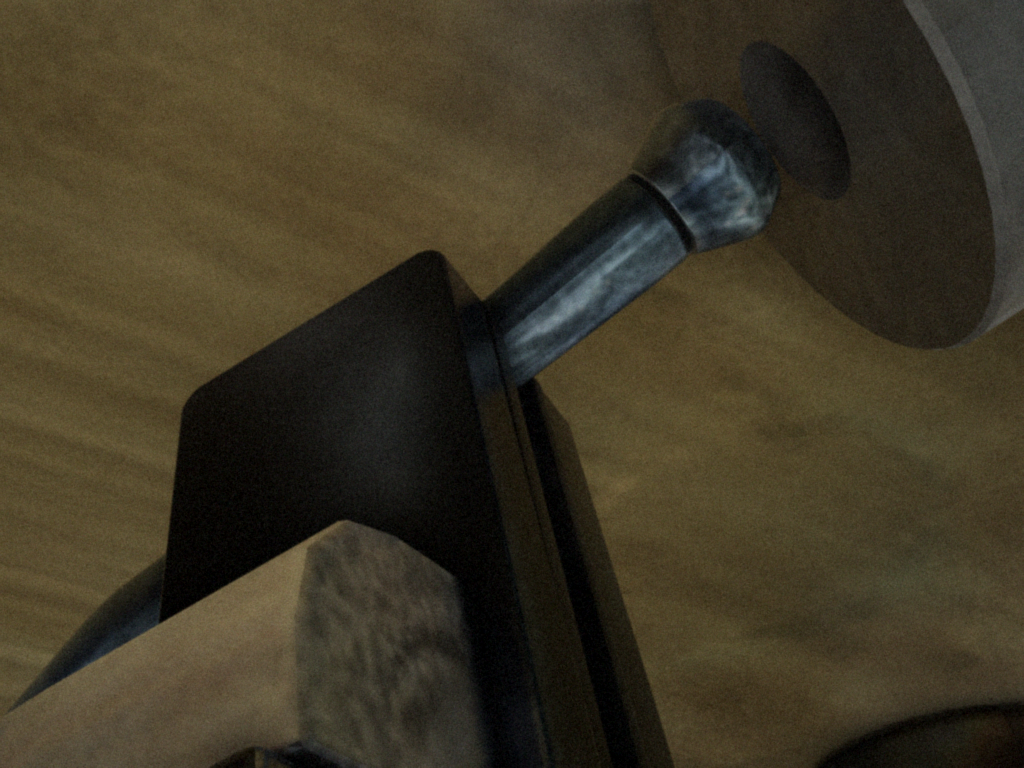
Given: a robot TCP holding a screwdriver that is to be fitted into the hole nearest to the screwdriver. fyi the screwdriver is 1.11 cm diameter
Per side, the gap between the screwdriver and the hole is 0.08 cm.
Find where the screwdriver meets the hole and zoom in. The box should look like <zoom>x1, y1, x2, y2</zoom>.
<zoom>350, 0, 950, 600</zoom>
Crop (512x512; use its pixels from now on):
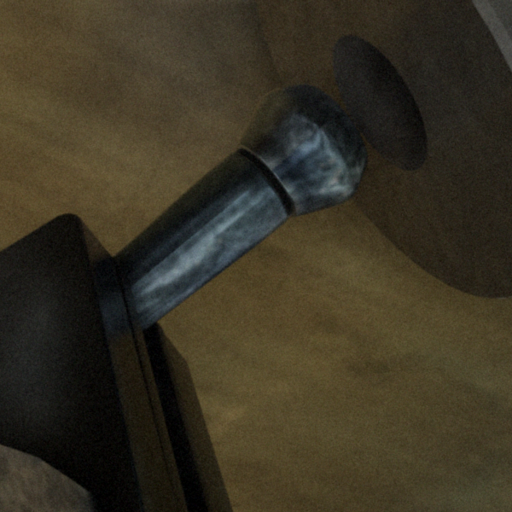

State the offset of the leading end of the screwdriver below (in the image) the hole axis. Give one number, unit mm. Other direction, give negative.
-0.5

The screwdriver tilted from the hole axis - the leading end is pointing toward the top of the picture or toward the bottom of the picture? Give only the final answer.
Up

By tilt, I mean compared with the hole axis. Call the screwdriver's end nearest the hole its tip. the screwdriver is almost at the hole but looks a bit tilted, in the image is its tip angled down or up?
its tip is angled up.

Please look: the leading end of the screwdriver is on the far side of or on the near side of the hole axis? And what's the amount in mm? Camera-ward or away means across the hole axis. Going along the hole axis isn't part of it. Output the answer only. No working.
0.5 mm to the near side

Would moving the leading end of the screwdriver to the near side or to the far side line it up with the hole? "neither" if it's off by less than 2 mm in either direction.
neither
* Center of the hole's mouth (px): [377, 105]
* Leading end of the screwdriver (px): [334, 124]
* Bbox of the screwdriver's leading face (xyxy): [294, 74, 376, 172]
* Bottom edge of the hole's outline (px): [416, 170]
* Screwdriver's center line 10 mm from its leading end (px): [241, 201]
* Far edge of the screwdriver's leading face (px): [317, 136]
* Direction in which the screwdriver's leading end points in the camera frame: [0.77, -0.63, 0.01]
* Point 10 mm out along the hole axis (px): [276, 169]
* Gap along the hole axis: 4.1 mm
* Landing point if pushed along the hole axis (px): [376, 98]
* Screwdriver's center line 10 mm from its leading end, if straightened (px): [232, 189]
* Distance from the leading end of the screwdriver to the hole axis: 0.7 mm
